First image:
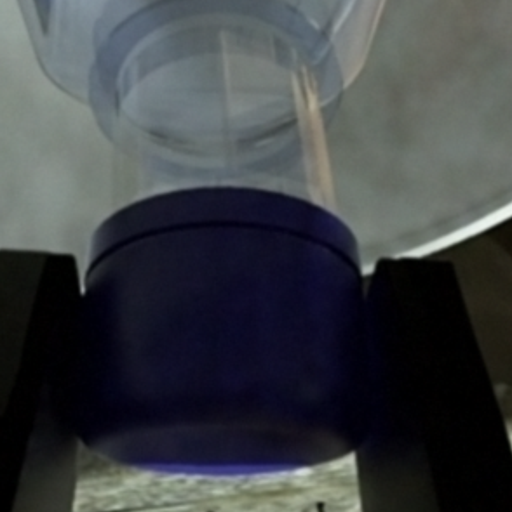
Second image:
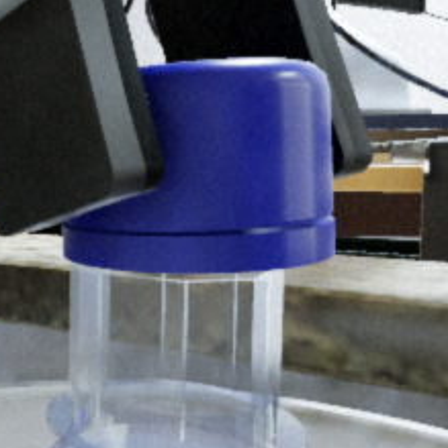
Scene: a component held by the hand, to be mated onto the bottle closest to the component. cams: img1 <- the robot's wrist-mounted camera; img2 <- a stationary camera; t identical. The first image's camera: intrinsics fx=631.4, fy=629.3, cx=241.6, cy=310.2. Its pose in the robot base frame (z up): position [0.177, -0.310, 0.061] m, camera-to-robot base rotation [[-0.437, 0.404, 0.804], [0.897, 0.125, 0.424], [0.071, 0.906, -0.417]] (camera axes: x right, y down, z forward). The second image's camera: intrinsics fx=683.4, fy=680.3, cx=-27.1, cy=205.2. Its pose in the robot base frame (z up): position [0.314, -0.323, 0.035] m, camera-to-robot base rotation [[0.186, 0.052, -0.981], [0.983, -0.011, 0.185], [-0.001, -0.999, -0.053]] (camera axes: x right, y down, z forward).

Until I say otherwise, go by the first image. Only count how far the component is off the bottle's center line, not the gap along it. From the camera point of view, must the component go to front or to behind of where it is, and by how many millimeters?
To front, 3.0 mm
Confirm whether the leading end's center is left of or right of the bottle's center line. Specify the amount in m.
0.0006 m left
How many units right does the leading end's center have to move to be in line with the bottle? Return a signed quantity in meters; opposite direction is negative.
0.0006
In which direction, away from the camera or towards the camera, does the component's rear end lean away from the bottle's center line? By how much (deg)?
1° towards
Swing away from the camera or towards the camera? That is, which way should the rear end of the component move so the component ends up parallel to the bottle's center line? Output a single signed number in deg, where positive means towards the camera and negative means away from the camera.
-1
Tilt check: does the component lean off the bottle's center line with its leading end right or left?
right
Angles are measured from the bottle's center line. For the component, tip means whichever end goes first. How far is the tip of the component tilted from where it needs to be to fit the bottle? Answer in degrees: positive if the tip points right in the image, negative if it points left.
+3°
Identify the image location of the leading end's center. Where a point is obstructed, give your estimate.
(224, 267)
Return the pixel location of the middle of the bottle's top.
(227, 237)
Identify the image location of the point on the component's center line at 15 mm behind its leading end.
(224, 388)
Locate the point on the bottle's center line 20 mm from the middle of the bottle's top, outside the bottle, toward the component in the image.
(239, 405)
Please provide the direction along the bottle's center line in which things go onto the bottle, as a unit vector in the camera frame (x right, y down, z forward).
[-0.07, -0.91, 0.42]
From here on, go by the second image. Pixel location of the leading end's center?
(191, 250)
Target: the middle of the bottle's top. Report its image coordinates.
(174, 264)
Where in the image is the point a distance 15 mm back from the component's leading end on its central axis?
(187, 129)
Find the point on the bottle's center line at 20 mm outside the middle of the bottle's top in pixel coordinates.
(176, 108)
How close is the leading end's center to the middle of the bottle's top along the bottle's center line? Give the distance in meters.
0.0022 m
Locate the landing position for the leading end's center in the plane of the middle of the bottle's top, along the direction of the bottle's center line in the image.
(191, 268)
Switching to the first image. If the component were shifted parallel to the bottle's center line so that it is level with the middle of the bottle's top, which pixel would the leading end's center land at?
(223, 251)
